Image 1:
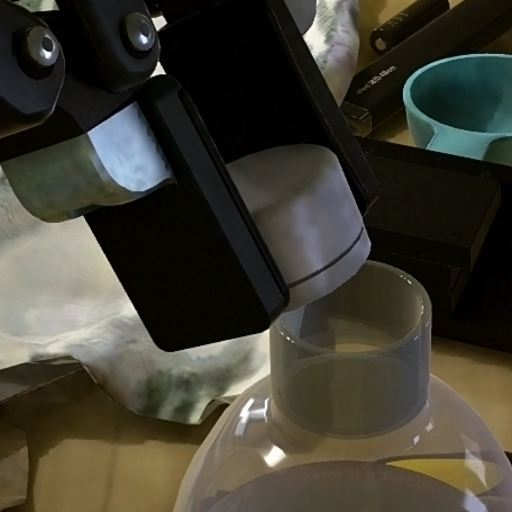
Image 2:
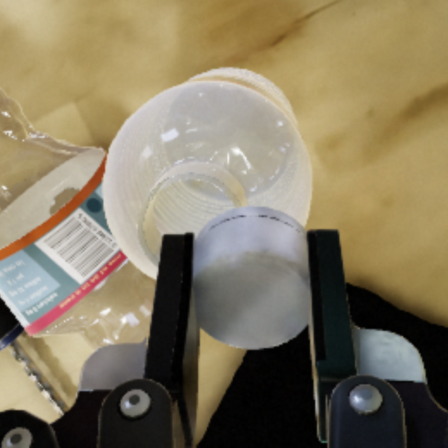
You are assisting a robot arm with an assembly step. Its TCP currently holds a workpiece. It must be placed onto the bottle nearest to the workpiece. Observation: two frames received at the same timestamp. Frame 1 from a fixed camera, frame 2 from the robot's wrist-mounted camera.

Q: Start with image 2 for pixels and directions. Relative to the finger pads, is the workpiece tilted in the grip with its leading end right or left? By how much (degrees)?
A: 1° right
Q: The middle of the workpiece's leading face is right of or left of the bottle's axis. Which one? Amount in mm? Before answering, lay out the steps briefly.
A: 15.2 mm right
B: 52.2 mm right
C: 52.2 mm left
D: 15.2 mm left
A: Leading end at (253, 255), bottle at (190, 226)
Gap along the axis ≈ 14.6 mm
Pushed straight on, it lands at (254, 238)
Its miss has a component of 63.9 px right
Scale that way ≈ 4.21 px/mm
Offset = 63.9 / 4.21 = 15.2 mm
Answer: A
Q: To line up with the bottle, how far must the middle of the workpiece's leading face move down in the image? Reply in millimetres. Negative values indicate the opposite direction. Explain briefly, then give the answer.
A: Leading end at (253, 255), bottle at (190, 226)
Gap along the axis ≈ 14.6 mm
Pushed straight on, it lands at (254, 238)
Its miss has a component of 11.5 px down in the image
Scale that way ≈ 4.17 px/mm
Offset = 11.5 / 4.17 = 2.8 mm
Answer: -2.8
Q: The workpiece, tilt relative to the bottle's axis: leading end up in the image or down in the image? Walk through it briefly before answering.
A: Leading end at (253, 255)
10 mm back along its center line: (252, 285)
If it were straight, that would be at (252, 268)
The difference has a component of 18.2 px down in the image
At about 4.79 px/mm, that's 18.2 / 4.79 = 3.8 mm
Its back end leans asin(3.8 / 10) = 22° that way, so its leading end points up in the image
Answer: up
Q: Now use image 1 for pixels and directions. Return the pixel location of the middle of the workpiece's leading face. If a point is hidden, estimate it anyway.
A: (287, 274)
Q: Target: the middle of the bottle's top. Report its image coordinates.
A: (350, 305)
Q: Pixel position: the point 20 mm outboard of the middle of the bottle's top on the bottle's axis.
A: (351, 197)
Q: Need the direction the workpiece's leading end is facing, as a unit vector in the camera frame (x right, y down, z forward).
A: [0.34, 0.90, 0.28]
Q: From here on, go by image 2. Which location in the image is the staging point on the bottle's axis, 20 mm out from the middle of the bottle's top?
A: (181, 248)
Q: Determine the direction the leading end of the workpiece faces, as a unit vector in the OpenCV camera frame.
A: [0.03, -0.42, 0.91]
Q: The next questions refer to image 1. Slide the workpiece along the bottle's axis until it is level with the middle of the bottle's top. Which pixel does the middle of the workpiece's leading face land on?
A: (288, 354)
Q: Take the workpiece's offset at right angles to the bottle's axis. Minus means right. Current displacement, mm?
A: 9.6 mm
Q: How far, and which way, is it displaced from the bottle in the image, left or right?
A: 9.6 mm left
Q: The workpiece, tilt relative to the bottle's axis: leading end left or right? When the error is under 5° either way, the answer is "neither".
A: right
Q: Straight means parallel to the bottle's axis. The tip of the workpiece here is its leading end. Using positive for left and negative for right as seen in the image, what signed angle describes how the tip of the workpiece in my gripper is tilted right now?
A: -19°
